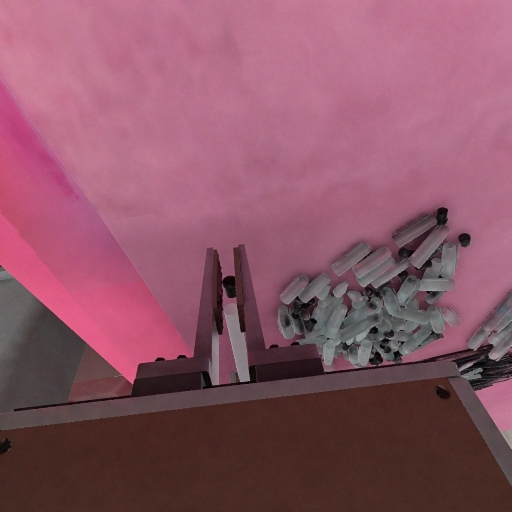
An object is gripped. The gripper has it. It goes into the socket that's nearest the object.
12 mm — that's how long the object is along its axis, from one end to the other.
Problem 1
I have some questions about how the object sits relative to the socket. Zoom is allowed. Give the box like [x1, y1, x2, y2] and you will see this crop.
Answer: [180, 240, 280, 340]
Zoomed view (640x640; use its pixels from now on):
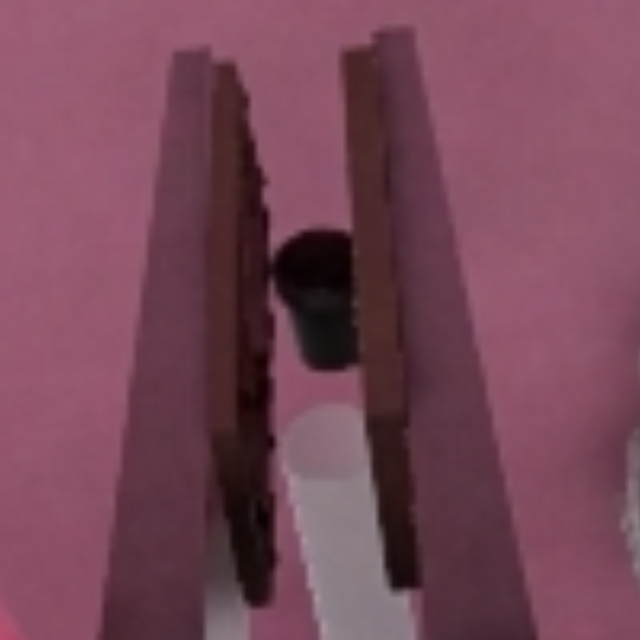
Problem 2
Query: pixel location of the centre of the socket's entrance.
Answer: (330, 442)
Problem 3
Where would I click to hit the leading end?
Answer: (333, 344)
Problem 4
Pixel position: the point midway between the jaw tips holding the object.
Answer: (307, 140)
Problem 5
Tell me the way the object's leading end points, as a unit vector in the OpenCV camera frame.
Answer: [0.07, 0.75, 0.66]
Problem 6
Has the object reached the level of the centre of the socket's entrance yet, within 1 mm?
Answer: No
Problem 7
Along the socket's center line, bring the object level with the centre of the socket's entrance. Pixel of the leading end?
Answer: (348, 420)
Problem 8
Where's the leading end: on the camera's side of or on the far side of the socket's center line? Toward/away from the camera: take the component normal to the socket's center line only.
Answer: Far side
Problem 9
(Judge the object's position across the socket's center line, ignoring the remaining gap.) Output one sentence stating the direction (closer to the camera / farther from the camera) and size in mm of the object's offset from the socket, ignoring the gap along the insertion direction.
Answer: The object is 2 mm farther from the camera.
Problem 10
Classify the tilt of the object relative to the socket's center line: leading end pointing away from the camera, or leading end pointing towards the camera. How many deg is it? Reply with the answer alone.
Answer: 0 degrees
